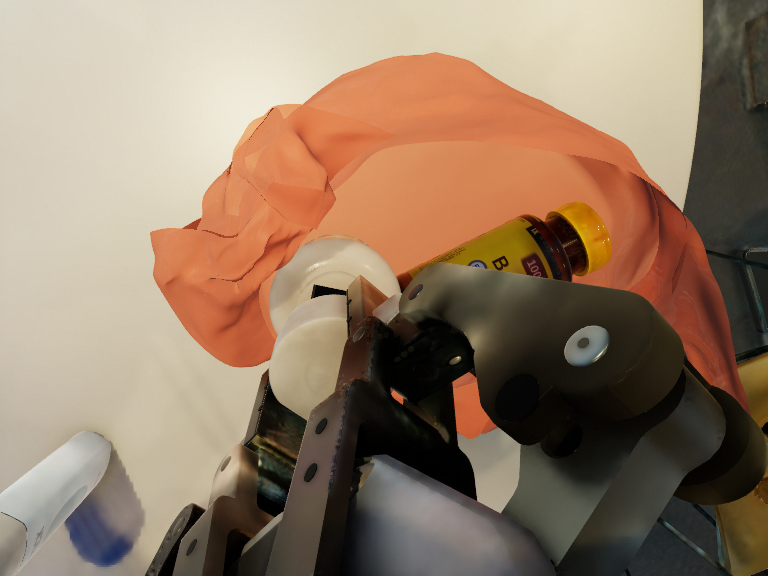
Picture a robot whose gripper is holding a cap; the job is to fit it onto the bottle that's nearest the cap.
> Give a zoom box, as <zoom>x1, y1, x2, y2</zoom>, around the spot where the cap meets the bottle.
<zoom>220, 240, 430, 450</zoom>
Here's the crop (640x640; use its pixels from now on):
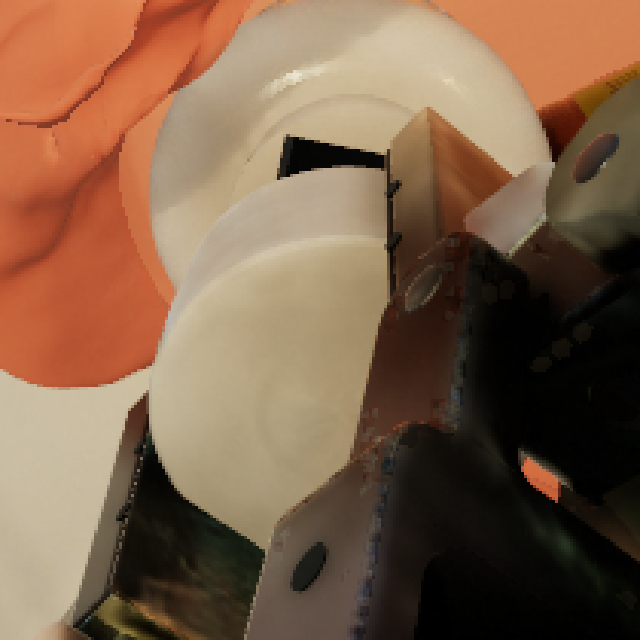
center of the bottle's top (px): (353, 235)
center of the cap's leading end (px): (349, 320)
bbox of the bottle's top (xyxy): [224, 109, 481, 358]
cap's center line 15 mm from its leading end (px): (347, 392)
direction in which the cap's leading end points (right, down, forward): [-0.09, -0.38, 0.92]
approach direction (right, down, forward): [-0.10, -0.15, 0.98]

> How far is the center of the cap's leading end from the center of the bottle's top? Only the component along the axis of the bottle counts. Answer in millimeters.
Unclear from nearly end-on: about 1 to 19 mm. A side view would settle it.
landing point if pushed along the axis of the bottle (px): (350, 293)
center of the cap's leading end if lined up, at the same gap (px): (352, 259)

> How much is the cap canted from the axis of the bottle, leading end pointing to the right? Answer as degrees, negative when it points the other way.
0

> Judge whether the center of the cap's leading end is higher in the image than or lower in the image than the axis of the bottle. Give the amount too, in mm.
lower, 7 mm

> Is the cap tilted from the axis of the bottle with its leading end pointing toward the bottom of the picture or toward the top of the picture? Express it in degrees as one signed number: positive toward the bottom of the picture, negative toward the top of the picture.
-13

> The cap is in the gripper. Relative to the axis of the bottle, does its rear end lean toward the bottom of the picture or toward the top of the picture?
down
